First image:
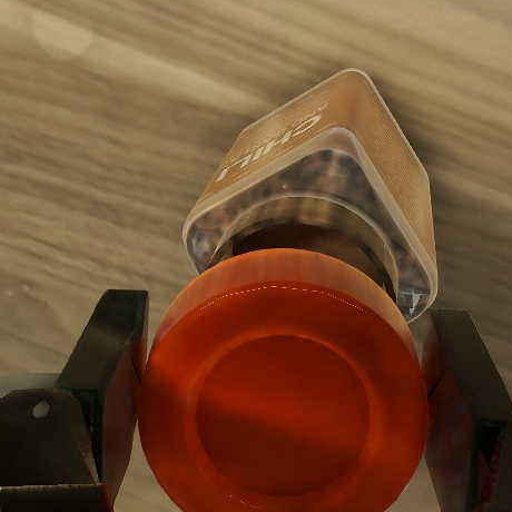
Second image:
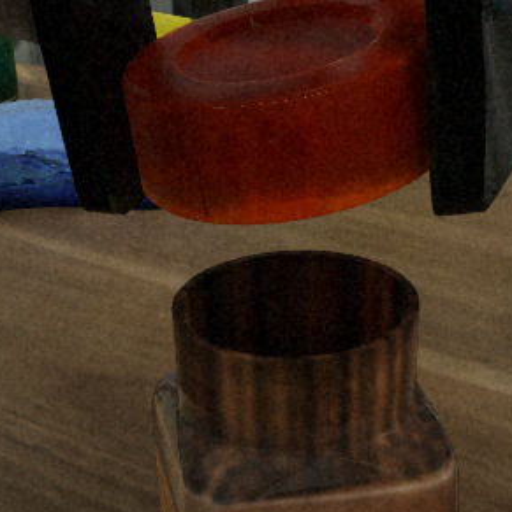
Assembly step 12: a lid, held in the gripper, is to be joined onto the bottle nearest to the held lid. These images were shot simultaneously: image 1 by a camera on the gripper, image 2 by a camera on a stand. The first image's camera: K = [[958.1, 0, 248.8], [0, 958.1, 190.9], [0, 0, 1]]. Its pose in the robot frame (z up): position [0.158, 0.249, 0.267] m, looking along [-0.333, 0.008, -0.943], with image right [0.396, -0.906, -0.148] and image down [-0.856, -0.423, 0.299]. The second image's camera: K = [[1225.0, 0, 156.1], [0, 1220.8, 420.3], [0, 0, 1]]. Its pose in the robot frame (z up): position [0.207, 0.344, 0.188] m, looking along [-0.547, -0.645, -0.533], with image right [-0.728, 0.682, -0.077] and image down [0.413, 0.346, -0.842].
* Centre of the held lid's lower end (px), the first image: (282, 377)
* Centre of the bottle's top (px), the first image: (296, 309)
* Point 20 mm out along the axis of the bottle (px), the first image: (284, 359)
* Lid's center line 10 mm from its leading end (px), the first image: (282, 403)
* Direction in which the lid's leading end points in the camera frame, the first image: [0.04, -0.22, 0.97]
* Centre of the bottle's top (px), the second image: (294, 301)
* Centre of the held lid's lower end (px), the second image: (294, 152)
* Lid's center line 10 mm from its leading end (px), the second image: (284, 85)
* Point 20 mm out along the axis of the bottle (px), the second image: (291, 175)
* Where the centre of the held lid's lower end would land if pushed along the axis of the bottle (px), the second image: (297, 296)
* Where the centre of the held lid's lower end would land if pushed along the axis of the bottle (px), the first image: (296, 318)

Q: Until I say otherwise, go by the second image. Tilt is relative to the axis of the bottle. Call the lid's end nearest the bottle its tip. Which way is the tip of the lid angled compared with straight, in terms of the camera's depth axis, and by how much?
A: Away from the camera, 3°

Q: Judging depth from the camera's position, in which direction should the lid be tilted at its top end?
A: Away from the camera's position

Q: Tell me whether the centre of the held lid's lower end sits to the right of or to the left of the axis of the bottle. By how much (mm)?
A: 0.5 mm right

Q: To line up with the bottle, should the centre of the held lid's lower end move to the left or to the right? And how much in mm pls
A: 0.5 mm left

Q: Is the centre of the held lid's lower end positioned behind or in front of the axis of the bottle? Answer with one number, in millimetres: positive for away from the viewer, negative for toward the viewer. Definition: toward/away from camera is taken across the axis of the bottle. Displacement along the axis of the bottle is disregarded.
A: 1.7

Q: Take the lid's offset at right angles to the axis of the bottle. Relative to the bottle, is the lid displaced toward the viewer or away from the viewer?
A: Away from the viewer

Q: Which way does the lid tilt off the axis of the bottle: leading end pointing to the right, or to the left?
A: Right

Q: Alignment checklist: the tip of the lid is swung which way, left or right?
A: right

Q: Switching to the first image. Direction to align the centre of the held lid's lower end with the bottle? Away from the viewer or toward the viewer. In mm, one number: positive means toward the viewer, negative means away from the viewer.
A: 1.7
